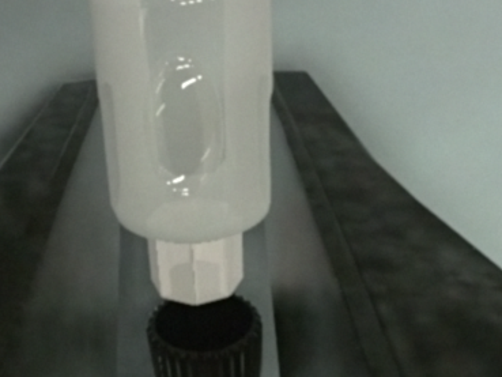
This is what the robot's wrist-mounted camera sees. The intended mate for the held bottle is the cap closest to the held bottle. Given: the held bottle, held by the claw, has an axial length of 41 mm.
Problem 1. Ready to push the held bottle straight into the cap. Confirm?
Yes. It's lined up and straight, so guide it straight in.
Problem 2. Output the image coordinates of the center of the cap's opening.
(203, 320)
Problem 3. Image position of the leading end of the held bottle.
(197, 278)
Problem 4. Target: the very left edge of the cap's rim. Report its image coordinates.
(154, 324)
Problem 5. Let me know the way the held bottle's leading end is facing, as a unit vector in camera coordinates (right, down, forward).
[0.06, 0.94, 0.33]
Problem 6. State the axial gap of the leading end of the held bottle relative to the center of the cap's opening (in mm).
6.9 mm
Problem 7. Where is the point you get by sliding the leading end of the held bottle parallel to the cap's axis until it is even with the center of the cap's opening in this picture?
(200, 318)
